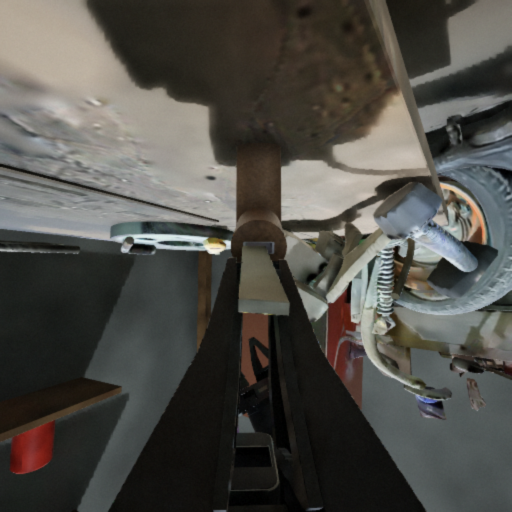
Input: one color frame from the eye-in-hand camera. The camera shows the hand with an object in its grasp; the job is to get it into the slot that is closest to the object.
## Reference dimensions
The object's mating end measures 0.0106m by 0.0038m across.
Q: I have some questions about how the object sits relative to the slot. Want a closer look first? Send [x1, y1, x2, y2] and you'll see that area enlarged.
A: [190, 210, 290, 310]
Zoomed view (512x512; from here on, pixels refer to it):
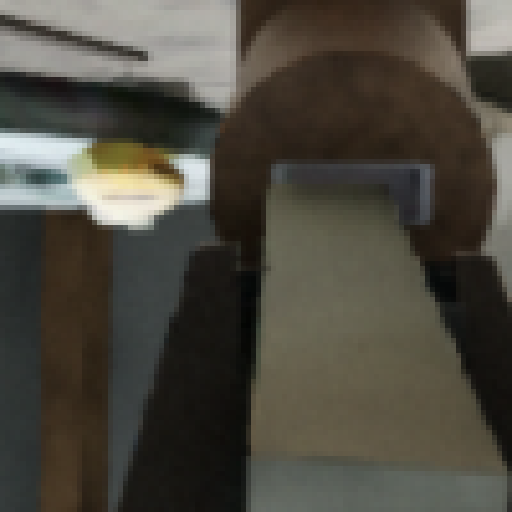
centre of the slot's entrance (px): [351, 193]

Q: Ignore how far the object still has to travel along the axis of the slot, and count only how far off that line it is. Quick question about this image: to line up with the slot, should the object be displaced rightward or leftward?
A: It should be displaced rightward.

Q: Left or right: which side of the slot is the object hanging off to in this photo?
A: left
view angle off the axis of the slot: 17.3 degrees
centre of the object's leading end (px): [327, 204]
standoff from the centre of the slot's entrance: 2.3 mm
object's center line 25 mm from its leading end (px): [344, 308]

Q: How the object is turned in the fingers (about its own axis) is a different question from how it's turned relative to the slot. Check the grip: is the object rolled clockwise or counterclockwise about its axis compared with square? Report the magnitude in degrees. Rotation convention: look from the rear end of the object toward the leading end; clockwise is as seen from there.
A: 0.4 degrees counterclockwise
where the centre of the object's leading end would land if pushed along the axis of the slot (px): [328, 196]

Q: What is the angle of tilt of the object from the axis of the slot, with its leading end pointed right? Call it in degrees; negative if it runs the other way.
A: -3.4

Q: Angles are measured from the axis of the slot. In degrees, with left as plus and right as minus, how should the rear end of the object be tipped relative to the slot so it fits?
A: +3.4°
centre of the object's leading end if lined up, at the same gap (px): [351, 202]
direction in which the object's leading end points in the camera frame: [-0.05, -0.29, 0.96]
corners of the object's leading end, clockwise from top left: [269, 181], [386, 181], [385, 227], [269, 227]

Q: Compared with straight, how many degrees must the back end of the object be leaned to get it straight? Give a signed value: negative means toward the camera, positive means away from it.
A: +2.5°

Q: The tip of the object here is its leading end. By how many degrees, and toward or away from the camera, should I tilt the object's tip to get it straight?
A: 2.5 degrees, toward the camera.
